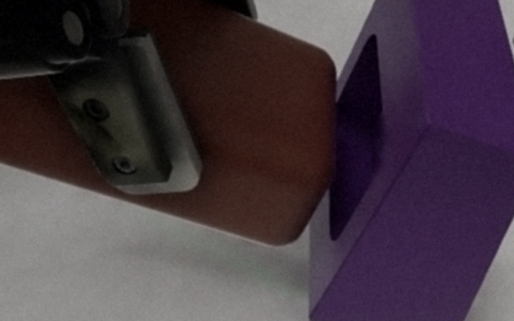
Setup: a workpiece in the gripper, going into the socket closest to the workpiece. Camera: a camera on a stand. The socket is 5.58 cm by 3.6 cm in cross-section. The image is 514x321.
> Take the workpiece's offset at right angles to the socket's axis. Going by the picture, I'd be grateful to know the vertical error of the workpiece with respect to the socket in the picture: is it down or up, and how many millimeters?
Down, 7 mm
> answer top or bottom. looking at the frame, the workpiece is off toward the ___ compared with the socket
bottom
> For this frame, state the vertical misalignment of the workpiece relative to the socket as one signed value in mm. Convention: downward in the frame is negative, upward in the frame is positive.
-7 mm
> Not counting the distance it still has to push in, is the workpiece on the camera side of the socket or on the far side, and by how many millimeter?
On the far side, 4 mm.
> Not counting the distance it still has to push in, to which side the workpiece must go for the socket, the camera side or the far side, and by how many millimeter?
To the camera side, 4 mm.
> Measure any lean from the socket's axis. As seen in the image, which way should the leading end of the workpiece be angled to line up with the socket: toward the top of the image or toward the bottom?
top
